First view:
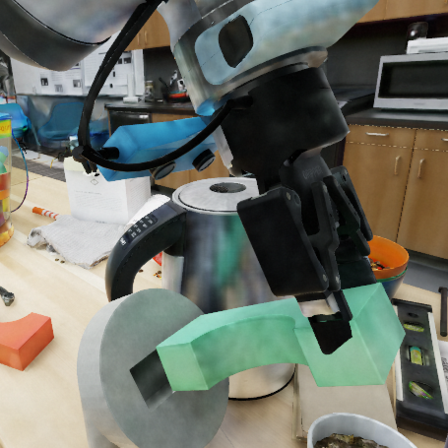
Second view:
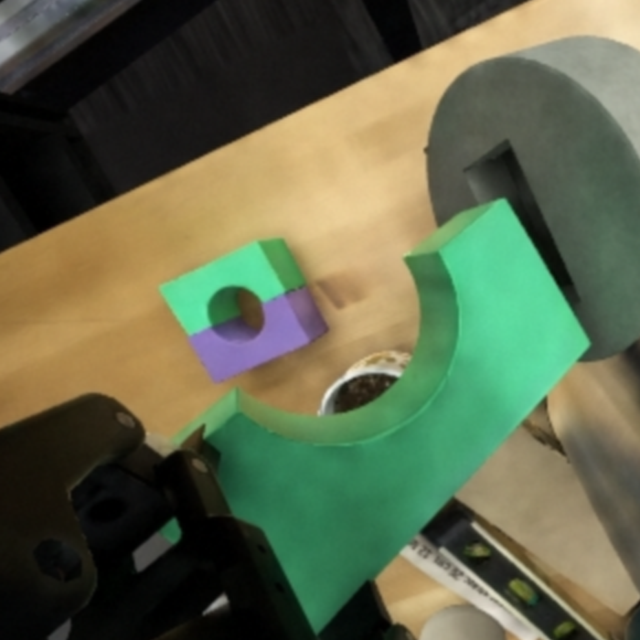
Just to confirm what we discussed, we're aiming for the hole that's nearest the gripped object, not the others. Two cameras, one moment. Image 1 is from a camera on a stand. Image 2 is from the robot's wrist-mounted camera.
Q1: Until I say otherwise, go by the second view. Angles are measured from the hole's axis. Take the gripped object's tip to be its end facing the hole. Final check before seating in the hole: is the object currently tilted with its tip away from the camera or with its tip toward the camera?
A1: It is tilted with its tip 6.5° toward the camera.

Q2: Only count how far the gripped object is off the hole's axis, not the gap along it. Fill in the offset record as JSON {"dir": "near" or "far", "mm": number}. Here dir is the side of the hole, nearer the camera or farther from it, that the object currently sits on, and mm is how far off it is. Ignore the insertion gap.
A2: {"dir": "near", "mm": 2.6}

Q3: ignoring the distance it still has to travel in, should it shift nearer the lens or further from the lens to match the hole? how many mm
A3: further from the lens, 2.6 mm

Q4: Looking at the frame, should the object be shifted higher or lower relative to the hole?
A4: Higher

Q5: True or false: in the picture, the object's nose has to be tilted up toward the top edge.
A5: False

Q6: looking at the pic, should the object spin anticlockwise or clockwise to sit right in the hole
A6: anticlockwise

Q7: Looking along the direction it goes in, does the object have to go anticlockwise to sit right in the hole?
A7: Yes
